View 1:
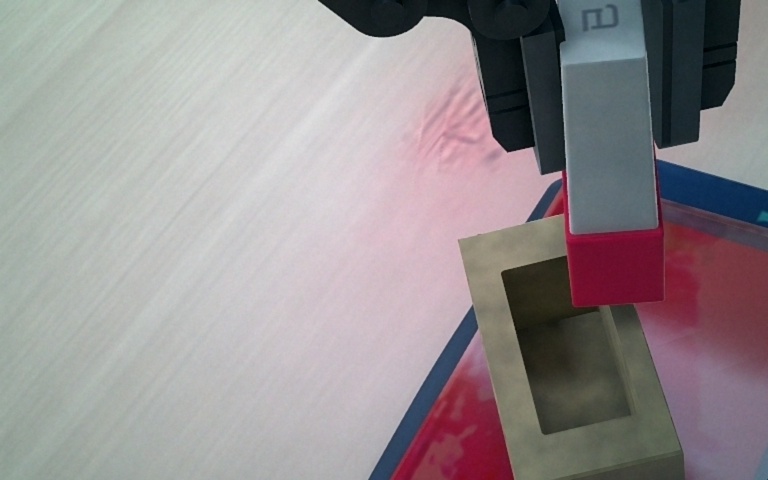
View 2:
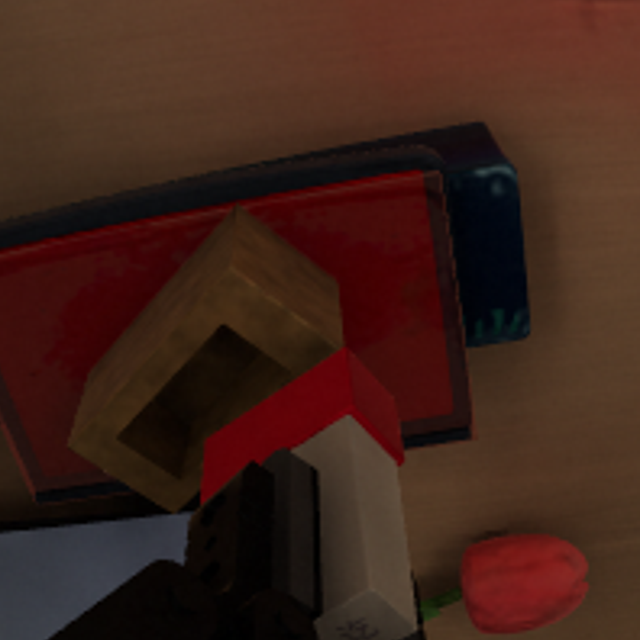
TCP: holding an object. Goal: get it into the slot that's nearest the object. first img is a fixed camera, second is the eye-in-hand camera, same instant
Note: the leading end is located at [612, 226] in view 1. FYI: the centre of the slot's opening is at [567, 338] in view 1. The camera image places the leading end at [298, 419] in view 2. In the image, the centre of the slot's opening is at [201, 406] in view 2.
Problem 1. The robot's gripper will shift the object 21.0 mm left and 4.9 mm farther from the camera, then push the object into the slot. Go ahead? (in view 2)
Not yet. Twist the object 10.8° counterclockwise, as seen from its tail end. Then make that move, and slide it straight in.
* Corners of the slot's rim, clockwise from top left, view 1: [500, 271], [591, 249], [642, 412], [542, 435]
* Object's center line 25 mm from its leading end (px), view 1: [607, 144]
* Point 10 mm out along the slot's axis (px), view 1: [563, 310]
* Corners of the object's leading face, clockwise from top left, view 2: [203, 439], [345, 344], [395, 399], [255, 487]
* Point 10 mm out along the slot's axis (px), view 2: [197, 433]
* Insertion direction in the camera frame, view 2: [-0.01, -0.55, 0.84]
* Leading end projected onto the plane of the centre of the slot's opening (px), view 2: [297, 393]
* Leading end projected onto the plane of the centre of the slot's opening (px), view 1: [615, 256]
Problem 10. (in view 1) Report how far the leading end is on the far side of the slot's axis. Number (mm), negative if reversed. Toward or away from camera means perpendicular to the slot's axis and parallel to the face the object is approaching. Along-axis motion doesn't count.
18.2
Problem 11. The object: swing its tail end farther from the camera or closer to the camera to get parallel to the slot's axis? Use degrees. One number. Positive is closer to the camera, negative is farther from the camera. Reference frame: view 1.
-0.2
